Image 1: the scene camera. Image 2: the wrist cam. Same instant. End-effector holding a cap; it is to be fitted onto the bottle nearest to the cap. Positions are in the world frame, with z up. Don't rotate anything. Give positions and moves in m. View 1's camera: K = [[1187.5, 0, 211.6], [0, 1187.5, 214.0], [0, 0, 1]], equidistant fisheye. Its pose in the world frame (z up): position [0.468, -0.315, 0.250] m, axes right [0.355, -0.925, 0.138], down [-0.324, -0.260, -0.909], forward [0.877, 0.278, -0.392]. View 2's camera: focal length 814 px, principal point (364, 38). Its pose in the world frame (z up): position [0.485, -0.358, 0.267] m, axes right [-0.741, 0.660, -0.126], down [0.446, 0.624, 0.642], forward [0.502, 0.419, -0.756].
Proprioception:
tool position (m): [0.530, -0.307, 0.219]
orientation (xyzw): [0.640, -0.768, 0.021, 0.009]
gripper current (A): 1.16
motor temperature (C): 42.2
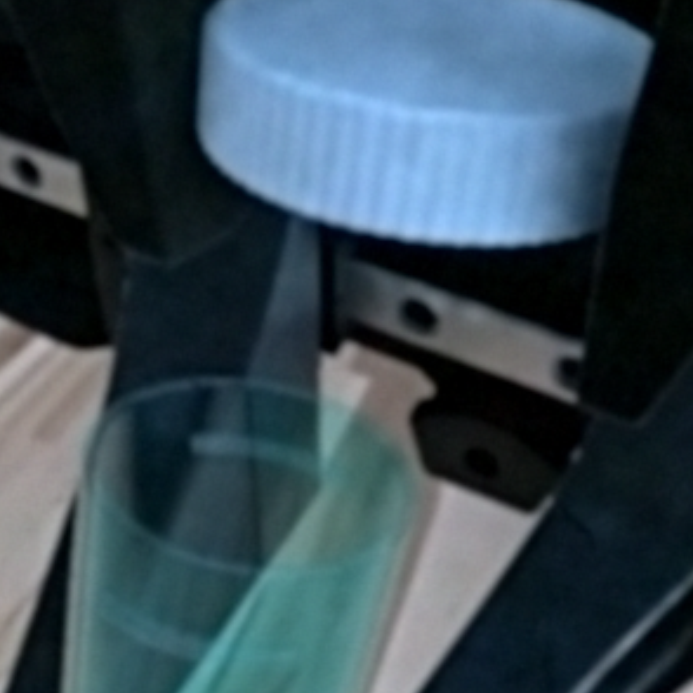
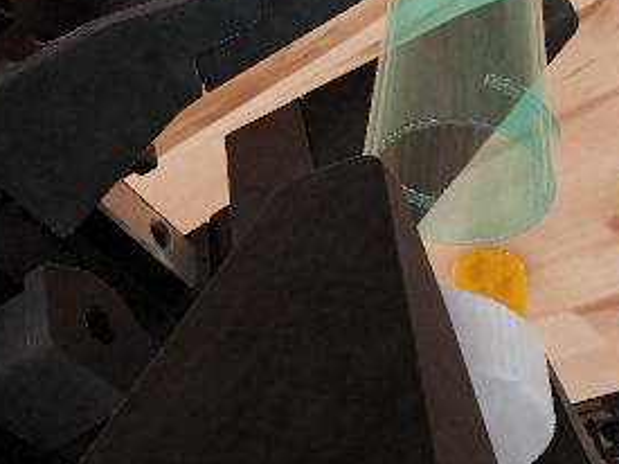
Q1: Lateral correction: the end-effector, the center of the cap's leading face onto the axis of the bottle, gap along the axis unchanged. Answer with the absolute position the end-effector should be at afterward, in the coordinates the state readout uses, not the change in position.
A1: [0.530, -0.300, 0.219]
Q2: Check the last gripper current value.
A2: 1.16 A
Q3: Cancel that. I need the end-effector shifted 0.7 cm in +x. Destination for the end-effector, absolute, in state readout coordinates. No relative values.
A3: [0.537, -0.307, 0.219]
